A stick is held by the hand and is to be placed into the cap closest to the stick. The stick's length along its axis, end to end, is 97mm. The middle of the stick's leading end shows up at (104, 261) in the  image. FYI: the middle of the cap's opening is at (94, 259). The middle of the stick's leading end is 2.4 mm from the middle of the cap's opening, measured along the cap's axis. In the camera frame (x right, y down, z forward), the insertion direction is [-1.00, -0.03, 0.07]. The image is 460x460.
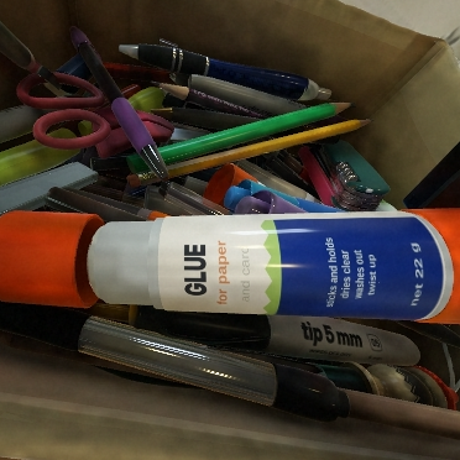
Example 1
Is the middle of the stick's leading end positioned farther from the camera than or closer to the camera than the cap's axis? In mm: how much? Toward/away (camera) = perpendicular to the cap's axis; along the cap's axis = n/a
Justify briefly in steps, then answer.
Leading end at (104, 261), cap at (94, 259)
Gap along the axis ≈ 2.4 mm
Pushed straight in, it lands at (96, 261)
Its miss has a component of 1.8 px farther from the camera
Scale that way ≈ 1.27 px/mm
Offset = 1.8 / 1.27 = 1.4 mm
Answer: Farther, 1.4 mm

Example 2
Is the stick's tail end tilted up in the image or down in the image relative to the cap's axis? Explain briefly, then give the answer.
Leading end at (104, 261)
50 mm back along its center line: (277, 258)
If it were straight, that would be at (272, 268)
The difference has a component of 9.3 px up in the image
At about 3.63 px/mm, that's 9.3 / 3.63 = 2.6 mm
Its tail end leans asin(2.6 / 50) = 3° that way, so its leading end points down in the image
Answer: Up

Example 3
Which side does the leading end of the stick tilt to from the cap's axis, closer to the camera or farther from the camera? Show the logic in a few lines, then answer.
Leading end at (104, 261)
50 mm back along its center line: (277, 258)
If it were straight, that would be at (272, 268)
The difference has a component of 7.6 px closer to the camera
At about 1.2 px/mm, that's 7.6 / 1.2 = 6.3 mm
Its tail end leans asin(6.3 / 50) = 7° that way, so its leading end points farther from the camera
Answer: Farther
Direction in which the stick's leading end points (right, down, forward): [-0.98, 0.04, 0.19]
